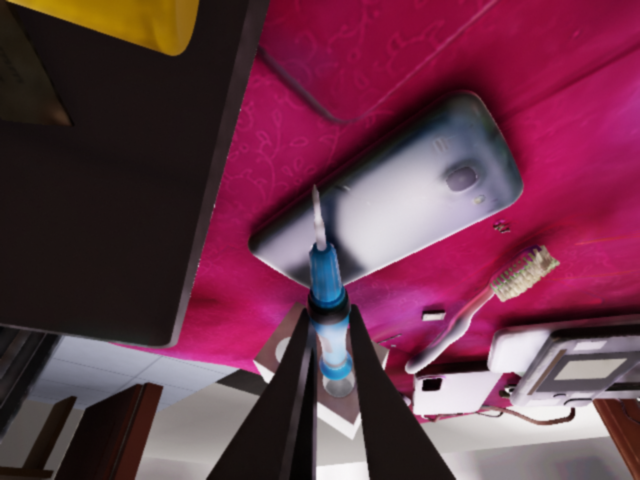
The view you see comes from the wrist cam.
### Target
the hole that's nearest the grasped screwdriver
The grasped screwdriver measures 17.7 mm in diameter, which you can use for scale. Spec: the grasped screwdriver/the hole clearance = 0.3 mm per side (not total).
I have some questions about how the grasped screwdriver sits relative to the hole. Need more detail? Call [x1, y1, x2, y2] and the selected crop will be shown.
[280, 300, 430, 450]
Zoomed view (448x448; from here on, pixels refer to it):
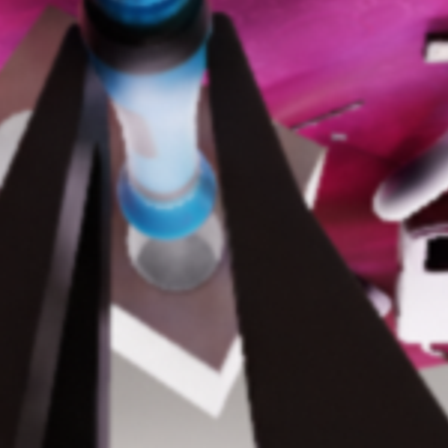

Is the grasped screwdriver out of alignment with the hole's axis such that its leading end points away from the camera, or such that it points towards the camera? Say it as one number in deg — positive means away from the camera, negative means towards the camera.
0

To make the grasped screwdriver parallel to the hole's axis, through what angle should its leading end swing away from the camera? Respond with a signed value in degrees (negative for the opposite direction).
0

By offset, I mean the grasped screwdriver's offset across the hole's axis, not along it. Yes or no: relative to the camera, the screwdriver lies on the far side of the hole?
Yes
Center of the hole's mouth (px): [175, 239]
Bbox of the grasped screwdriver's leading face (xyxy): [117, 141, 216, 242]
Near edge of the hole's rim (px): [178, 290]
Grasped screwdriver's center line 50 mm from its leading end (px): [151, 60]
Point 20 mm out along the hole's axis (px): [173, 202]
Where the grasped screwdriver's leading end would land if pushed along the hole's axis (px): [169, 229]
